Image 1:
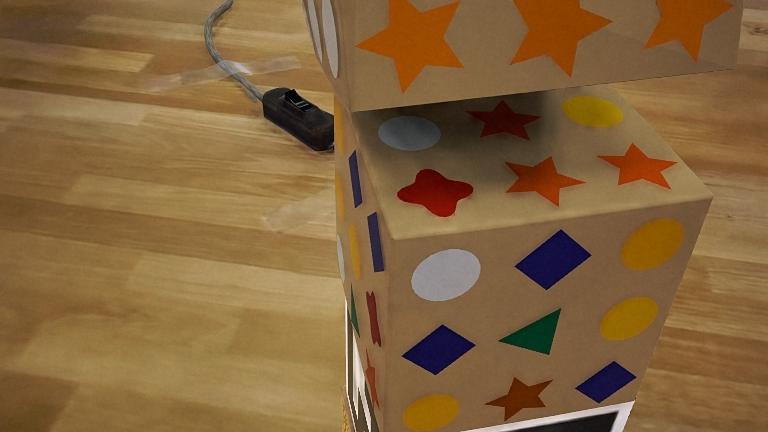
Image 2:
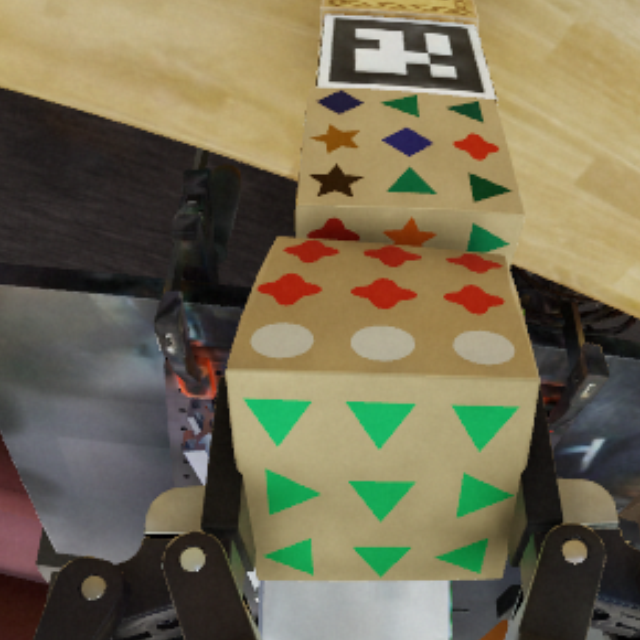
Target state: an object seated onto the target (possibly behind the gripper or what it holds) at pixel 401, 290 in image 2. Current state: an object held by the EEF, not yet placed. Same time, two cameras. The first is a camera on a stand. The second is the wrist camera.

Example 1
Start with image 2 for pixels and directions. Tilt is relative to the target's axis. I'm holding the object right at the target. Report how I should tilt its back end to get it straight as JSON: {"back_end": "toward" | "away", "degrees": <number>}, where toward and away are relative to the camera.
{"back_end": "away", "degrees": 19}
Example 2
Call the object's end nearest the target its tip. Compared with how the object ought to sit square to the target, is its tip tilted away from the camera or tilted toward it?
Away from the camera
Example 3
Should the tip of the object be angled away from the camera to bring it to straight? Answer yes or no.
no
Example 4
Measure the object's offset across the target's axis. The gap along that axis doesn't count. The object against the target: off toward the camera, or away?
away
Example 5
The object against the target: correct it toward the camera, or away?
toward the camera
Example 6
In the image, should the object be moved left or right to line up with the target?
Right
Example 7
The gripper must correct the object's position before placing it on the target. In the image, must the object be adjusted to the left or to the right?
To the right
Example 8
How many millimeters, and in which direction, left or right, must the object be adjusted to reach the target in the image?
6.3 mm, right
